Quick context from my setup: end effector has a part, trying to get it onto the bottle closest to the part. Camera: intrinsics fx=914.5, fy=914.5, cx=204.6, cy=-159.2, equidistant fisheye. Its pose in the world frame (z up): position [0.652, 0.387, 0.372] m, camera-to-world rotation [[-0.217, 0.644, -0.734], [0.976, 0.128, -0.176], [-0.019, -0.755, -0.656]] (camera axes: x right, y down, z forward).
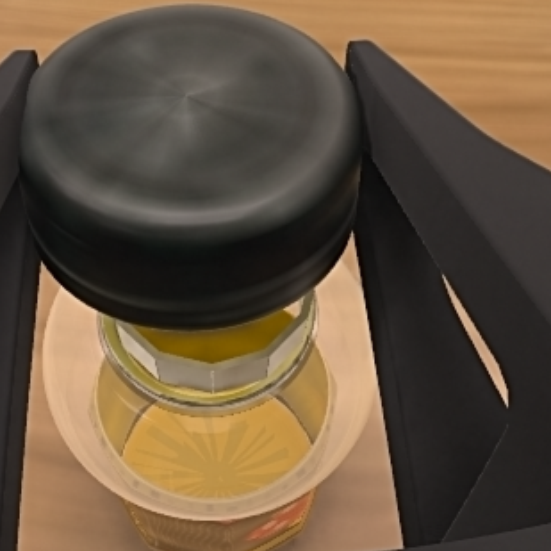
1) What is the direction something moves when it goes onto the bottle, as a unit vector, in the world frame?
[0.00, 0.00, -1.00]
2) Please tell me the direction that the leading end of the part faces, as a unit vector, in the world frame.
[0.24, 0.06, -0.97]
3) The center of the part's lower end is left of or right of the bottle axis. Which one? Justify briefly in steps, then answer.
Leading end at (191, 198), bottle at (210, 270)
Gap along the axis ≈ 38.7 mm
Pushed straight on, it lands at (198, 301)
Its miss has a component of 13.6 px left
Scale that way ≈ 6.11 px/mm
Offset = 13.6 / 6.11 = 2.2 mm
Answer: Left
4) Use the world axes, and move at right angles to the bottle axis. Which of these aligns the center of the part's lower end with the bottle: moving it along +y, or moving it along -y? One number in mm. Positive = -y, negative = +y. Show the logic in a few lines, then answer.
Move right ≈ 2.2 mm, along [-0.26, 0.96, 0.00]
Move farther from the camera ≈ 5.5 mm, along [-0.96, -0.26, 0.00]
y: 2.2 × 0.96 + 5.5 × -0.26 = 0.7 mm
Answer: -0.7
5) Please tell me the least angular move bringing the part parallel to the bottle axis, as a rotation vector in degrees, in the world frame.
[-3, 14, 0]
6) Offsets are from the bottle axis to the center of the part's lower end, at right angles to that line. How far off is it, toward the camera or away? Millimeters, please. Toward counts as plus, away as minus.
+5.5 mm
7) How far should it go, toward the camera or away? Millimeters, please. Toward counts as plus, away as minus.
-5.5 mm
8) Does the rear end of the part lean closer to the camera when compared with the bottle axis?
No
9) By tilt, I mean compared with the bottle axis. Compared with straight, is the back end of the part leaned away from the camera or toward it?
Away from the camera
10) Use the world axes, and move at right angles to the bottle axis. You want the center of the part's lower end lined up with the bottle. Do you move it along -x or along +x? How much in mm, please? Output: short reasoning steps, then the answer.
Move right ≈ 2.2 mm, along [-0.26, 0.96, 0.00]
Move farther from the camera ≈ 5.5 mm, along [-0.96, -0.26, 0.00]
x: 2.2 × -0.26 + 5.5 × -0.96 = -5.9 mm
Answer: -x, 5.9 mm
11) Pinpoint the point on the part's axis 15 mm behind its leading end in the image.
(187, 115)
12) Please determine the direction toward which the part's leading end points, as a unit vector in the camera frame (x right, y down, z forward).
[0.02, 0.89, 0.45]
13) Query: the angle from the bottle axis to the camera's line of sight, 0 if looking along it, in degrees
22°
